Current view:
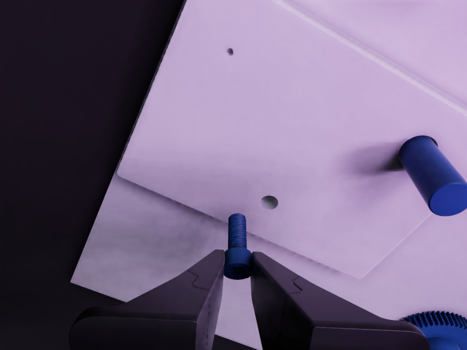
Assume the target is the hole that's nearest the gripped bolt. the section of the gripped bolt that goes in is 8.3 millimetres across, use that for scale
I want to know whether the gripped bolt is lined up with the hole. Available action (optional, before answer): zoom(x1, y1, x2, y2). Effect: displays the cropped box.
zoom(160, 160, 290, 290)
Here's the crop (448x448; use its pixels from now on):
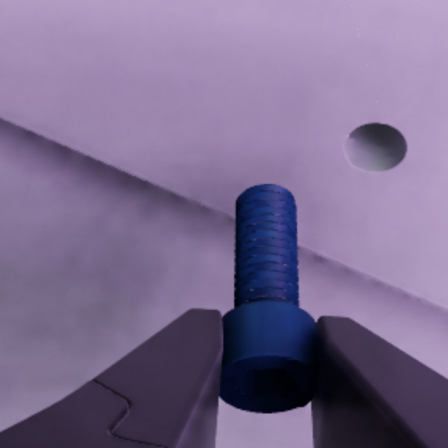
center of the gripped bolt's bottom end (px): [265, 203]
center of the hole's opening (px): [375, 148]
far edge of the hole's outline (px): [374, 172]
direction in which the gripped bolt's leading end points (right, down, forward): [-0.01, -0.69, 0.73]
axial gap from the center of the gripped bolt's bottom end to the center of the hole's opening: 17.8 mm
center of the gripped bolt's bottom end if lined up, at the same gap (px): [378, 228]
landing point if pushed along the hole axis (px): [271, 125]

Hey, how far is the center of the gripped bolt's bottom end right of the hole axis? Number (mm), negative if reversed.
-15.3

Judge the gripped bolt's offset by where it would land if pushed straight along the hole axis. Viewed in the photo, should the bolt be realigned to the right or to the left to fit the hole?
Right

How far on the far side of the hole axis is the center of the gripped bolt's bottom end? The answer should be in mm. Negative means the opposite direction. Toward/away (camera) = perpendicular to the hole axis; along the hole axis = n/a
-3.8

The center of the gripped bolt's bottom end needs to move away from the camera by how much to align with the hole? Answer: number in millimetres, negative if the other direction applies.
3.8

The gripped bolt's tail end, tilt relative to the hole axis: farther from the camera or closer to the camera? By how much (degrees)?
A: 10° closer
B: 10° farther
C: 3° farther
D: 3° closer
B

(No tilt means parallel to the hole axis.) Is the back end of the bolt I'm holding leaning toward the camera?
No.
